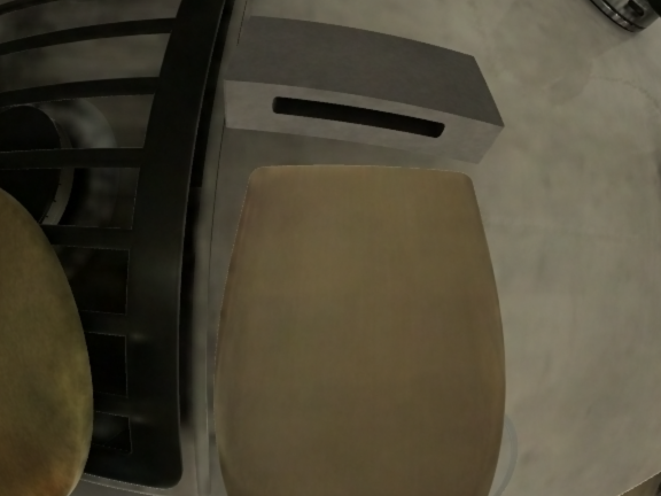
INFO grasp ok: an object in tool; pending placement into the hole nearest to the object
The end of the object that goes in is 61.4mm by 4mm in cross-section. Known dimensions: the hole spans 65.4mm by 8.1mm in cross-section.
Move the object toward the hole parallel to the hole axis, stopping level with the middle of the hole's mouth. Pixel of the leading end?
[358, 81]

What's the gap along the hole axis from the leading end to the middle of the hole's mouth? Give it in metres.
0.0394 m

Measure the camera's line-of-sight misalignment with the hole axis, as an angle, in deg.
40.6

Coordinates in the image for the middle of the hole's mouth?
[361, 116]

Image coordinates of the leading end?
[362, 167]

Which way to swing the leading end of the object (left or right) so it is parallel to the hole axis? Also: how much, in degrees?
0.7° left

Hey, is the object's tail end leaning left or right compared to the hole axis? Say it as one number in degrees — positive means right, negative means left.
-0.7

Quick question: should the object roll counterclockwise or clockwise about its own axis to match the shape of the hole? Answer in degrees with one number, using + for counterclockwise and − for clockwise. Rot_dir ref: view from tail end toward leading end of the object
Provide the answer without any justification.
-10.7

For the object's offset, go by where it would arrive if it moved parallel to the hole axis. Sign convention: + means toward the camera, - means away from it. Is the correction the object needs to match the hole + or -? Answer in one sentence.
The correction is -.

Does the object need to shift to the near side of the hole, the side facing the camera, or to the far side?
far

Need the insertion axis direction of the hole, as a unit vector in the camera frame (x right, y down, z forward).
[0.03, -0.87, 0.49]

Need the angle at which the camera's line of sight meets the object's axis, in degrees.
49.3

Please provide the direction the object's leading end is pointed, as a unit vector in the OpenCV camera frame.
[0.04, -0.88, 0.47]

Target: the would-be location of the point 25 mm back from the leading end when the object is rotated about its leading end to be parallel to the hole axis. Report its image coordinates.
[364, 249]

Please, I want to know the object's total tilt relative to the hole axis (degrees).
1.1
